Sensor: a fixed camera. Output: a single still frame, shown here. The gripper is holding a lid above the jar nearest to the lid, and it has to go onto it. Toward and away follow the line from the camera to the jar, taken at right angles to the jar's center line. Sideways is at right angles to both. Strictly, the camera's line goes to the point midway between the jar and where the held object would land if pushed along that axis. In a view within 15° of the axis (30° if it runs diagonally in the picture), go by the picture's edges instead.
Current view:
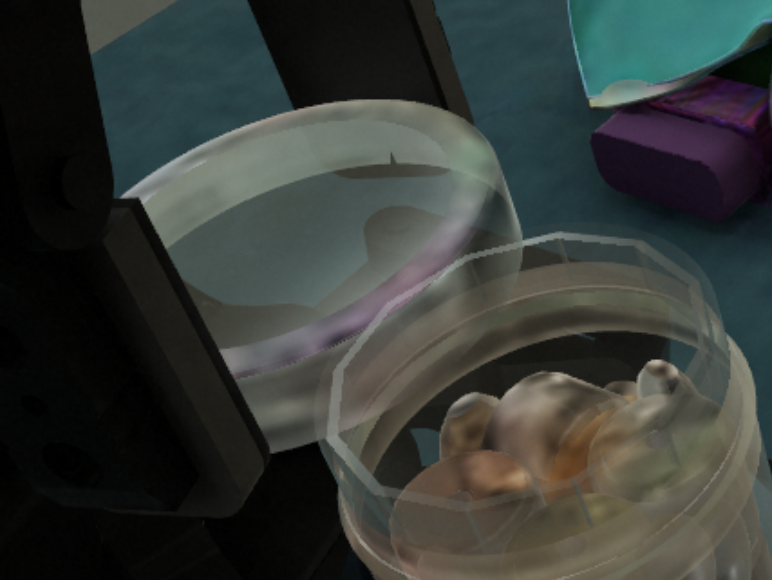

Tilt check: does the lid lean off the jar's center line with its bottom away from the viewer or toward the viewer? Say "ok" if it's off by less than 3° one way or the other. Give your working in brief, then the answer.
If it were straight, the lid would be seen about 57° from end-on
It's seen about 57° from end-on
Its rear end leans 57 - 57 = 0°
Answer: ok

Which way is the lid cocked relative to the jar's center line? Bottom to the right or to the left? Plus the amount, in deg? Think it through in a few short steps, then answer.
Bottom at (304, 296)
10 mm back along its center line: (274, 232)
If it were straight, that would be at (274, 232)
The difference has a component of 0.6 px to the right
At about 8.61 px/mm, that's 0.6 / 8.61 = 0.1 mm
Its rear end leans asin(0.1 / 10) = 1° that way, so its bottom points to the left
Answer: left, 1°

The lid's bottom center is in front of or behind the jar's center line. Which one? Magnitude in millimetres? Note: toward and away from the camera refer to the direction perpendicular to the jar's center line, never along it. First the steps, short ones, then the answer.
Bottom at (304, 296), jar at (514, 360)
Gap along the axis ≈ 11.7 mm
Pushed straight on, it lands at (338, 365)
Its miss has a component of 65.6 px away from the viewer
Scale that way ≈ 4.81 px/mm
Offset = 65.6 / 4.81 = 13.6 mm
Answer: behind, 13.6 mm

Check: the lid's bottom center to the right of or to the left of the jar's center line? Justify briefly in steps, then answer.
Bottom at (304, 296), jar at (514, 360)
Gap along the axis ≈ 11.7 mm
Pushed straight on, it lands at (338, 365)
Its miss has a component of 163.3 px to the left
Scale that way ≈ 8.13 px/mm
Offset = 163.3 / 8.13 = 20.1 mm
Answer: left
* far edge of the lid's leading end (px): (267, 190)
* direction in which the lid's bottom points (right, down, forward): [0.21, 0.78, 0.59]
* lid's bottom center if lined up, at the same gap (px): (486, 288)
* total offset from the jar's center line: 24.3 mm
